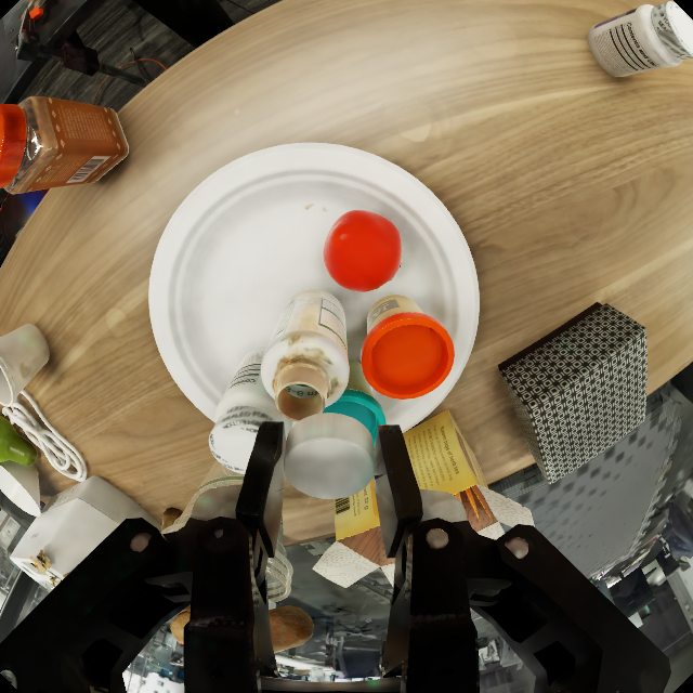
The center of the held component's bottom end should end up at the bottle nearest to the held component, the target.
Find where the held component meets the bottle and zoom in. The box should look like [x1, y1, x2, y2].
[210, 310, 420, 520]
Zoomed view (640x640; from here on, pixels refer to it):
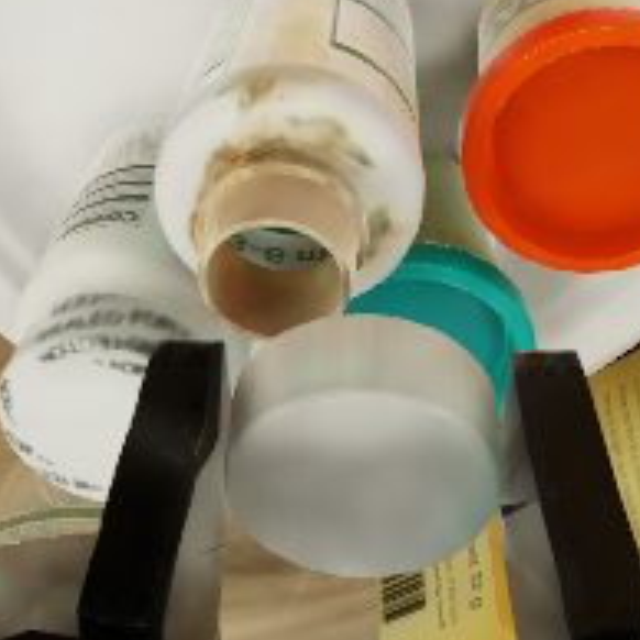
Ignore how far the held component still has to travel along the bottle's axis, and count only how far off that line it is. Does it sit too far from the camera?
No.
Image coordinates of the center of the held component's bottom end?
[364, 415]
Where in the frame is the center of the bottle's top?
[273, 284]
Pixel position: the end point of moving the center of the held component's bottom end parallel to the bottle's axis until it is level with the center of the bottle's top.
[372, 228]
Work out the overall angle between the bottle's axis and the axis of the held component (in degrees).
1
